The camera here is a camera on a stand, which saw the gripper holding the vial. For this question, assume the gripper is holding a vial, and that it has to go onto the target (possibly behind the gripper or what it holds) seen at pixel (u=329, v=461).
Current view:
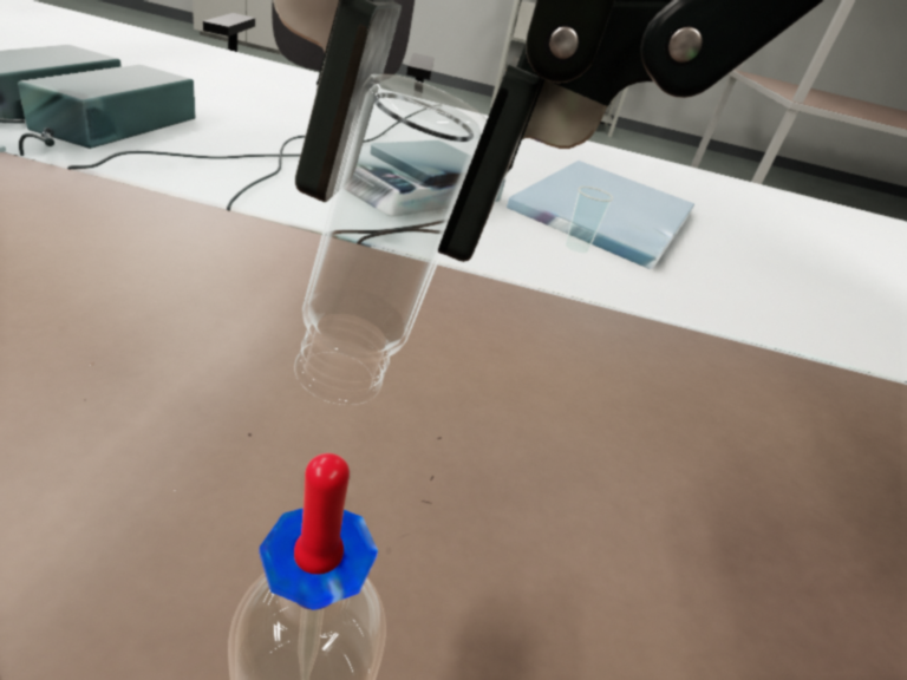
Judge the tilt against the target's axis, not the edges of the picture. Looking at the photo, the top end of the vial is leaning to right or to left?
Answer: right
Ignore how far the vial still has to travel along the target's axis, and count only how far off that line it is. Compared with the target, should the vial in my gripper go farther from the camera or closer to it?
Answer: It should go closer to the camera.
